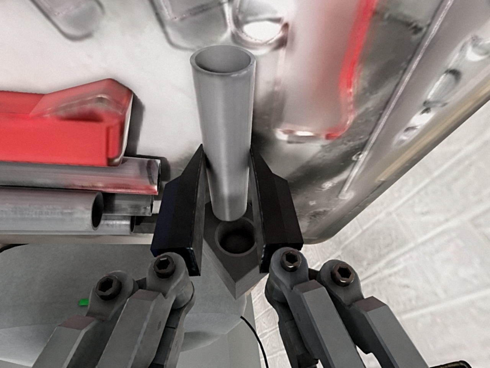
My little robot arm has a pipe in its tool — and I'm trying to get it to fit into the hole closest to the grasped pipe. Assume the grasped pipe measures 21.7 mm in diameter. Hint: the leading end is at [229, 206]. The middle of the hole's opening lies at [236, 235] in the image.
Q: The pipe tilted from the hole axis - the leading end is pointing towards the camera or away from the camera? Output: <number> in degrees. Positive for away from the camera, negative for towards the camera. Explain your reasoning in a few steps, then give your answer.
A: Leading end at [229, 206]
50 mm back along its center line: [226, 149]
If it were straight, that would be at [227, 148]
The difference has a component of 1.6 px towards the camera
At about 1.44 px/mm, that's 1.6 / 1.44 = 1.1 mm
Its back end leans asin(1.1 / 50) = 1° that way, so its leading end points away from the camera
So: 1

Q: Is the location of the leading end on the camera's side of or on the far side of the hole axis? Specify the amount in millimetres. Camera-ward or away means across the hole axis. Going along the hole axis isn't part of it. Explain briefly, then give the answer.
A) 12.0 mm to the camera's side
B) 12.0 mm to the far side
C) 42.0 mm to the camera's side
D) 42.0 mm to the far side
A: Leading end at [229, 206], hole at [236, 235]
Gap along the axis ≈ 15.4 mm
Pushed straight in, it lands at [230, 219]
Its miss has a component of 15.9 px away from the camera
Scale that way ≈ 1.32 px/mm
Offset = 15.9 / 1.32 = 12.0 mm
So: B

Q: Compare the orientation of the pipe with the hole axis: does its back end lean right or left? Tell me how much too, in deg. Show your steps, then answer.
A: Leading end at [229, 206]
50 mm back along its center line: [226, 149]
If it were straight, that would be at [227, 148]
The difference has a component of 0.0 px left
At about 2.12 px/mm, that's 0.0 / 2.12 = 0.0 mm
Its back end leans asin(0.0 / 50) = 0° that way
So: 0 deg
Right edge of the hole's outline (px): [256, 234]
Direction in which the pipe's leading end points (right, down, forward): [-0.03, 0.61, 0.79]
